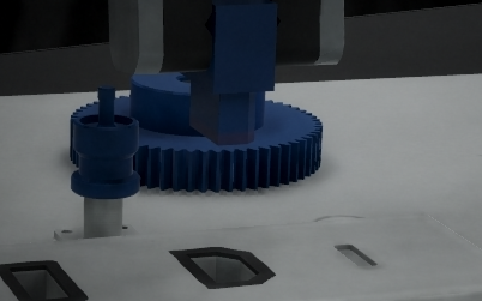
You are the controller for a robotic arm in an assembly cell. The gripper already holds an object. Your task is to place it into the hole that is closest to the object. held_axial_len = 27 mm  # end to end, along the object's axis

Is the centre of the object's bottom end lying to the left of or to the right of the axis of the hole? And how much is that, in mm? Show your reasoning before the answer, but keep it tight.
Bottom at (223, 134), hole at (225, 266)
Gap along the axis ≈ 25.4 mm
Pushed straight in, it lands at (219, 260)
Its miss has a component of 5.8 px to the left
Scale that way ≈ 5.16 px/mm
Offset = 5.8 / 5.16 = 1.1 mm
Final answer: Left, 1.1 mm
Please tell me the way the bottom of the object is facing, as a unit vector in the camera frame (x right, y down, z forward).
[-0.03, 0.96, 0.29]
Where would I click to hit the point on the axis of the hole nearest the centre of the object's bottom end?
(229, 138)
